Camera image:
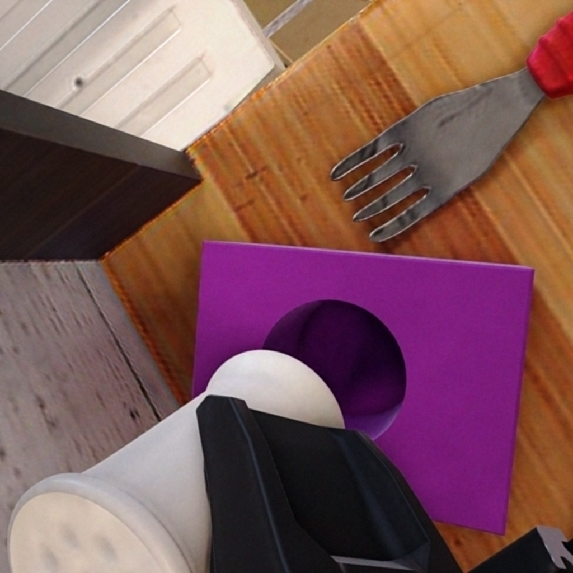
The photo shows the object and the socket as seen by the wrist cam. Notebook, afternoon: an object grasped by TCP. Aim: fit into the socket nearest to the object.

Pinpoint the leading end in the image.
[275, 421]

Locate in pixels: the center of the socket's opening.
[329, 375]

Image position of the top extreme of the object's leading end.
[268, 348]

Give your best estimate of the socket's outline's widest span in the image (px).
154

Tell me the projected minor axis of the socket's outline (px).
144

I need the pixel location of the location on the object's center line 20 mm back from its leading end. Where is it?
[221, 471]

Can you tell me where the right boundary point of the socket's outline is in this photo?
[406, 380]

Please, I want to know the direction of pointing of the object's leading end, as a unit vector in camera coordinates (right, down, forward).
[0.44, -0.23, 0.87]

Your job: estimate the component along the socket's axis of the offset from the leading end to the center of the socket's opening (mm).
15.5

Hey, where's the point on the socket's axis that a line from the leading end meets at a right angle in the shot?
[309, 390]

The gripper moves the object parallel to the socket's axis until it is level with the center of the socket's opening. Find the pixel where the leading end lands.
[298, 403]

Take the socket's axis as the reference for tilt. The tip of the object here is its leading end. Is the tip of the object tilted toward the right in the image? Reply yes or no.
yes

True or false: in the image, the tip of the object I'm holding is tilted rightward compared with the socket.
True

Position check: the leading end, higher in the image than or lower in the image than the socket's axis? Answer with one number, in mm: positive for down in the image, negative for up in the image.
6.6

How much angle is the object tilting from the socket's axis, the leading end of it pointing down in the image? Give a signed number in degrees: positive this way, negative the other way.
-11

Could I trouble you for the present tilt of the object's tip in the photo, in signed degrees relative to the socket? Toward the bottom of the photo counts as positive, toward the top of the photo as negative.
-11°
